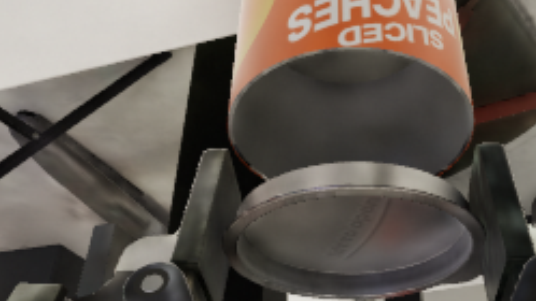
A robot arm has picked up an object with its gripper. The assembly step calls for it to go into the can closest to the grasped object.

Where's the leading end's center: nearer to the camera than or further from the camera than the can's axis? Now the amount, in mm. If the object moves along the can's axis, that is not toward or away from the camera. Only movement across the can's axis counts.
Further, 11 mm
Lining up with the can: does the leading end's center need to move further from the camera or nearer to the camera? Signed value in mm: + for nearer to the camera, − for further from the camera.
11
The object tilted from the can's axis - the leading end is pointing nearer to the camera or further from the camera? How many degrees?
Nearer, 1°
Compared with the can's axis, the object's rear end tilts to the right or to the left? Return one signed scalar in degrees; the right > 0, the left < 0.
0
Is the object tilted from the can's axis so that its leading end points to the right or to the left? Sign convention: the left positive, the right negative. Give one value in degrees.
0
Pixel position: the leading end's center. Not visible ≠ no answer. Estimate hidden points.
[354, 227]
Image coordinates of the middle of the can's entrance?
[351, 136]
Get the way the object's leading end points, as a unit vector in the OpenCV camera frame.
[-0.02, -0.87, 0.50]
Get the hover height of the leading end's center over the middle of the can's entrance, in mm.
21 mm
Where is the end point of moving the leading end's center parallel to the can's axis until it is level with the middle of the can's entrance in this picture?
[352, 160]
